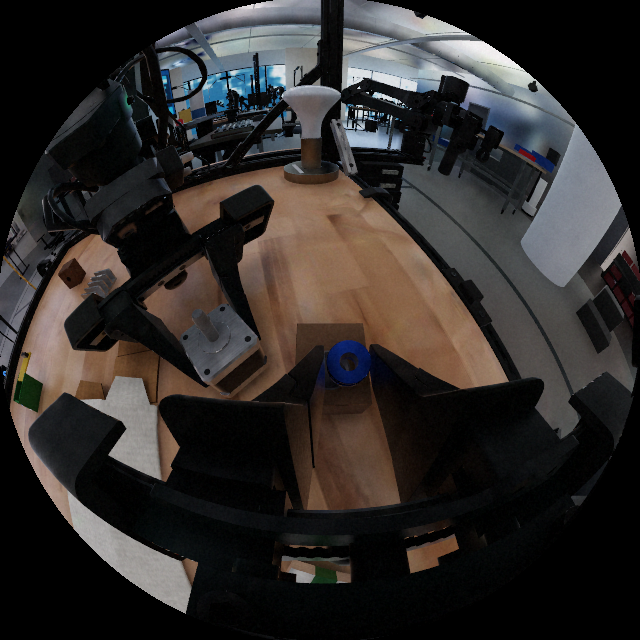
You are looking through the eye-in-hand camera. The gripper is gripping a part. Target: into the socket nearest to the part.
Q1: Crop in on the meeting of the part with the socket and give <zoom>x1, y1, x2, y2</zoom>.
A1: <zoom>300, 310, 400, 410</zoom>
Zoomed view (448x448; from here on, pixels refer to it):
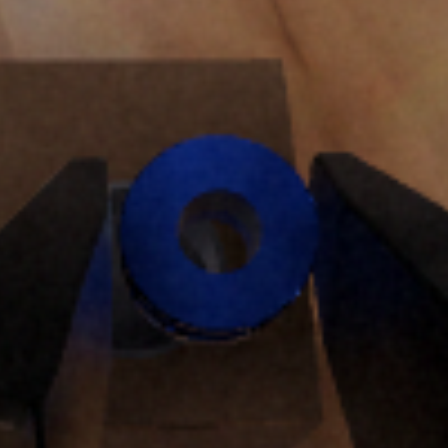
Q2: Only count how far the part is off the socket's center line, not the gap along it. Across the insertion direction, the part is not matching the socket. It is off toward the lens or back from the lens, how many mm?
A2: Toward the lens, 3 mm.
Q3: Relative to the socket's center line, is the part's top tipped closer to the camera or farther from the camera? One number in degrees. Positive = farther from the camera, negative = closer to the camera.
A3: -11
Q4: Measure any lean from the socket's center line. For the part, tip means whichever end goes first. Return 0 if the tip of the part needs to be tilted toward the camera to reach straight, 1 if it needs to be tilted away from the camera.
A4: 0
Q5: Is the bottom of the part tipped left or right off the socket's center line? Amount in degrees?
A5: right, 1 degree
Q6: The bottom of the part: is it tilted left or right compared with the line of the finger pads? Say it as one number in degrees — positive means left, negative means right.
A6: -1
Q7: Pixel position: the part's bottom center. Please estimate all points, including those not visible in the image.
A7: (210, 257)
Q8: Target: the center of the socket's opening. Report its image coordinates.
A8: (131, 266)
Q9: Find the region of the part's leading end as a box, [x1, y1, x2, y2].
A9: [121, 171, 299, 345]
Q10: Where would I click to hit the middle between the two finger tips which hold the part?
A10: (208, 196)
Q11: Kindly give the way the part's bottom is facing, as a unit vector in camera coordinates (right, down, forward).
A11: [0.05, 0.39, 0.92]
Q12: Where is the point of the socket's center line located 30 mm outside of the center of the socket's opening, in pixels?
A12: (147, 161)
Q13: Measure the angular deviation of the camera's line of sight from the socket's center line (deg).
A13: 21 degrees
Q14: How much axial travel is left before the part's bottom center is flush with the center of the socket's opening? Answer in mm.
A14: 16 mm
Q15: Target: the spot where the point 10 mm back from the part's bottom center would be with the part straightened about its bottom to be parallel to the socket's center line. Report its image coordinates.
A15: (222, 221)
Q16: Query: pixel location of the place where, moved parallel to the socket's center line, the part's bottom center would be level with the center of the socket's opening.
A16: (194, 303)
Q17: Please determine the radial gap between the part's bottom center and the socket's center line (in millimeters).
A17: 9 mm
